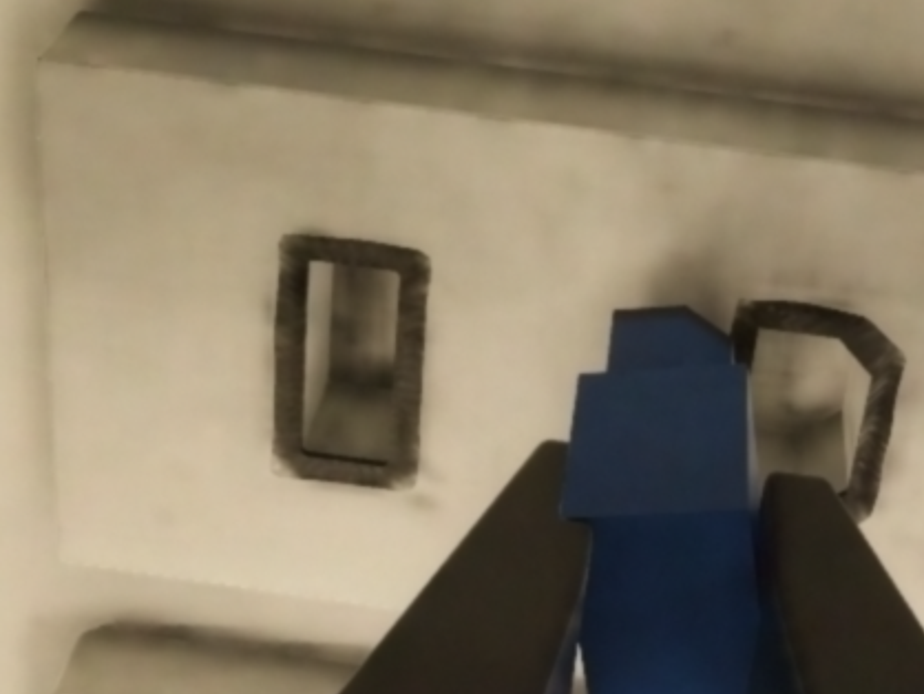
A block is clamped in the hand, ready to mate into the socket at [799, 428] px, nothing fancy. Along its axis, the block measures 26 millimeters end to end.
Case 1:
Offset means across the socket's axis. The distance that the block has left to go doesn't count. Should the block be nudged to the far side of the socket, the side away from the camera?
Yes

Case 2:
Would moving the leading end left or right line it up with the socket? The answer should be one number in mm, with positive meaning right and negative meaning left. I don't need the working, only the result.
9.2

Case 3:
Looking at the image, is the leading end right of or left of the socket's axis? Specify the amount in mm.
Left, 9.2 mm
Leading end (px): (681, 401)
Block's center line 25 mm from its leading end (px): (671, 627)
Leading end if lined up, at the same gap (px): (800, 454)
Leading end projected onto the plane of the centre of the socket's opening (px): (683, 375)
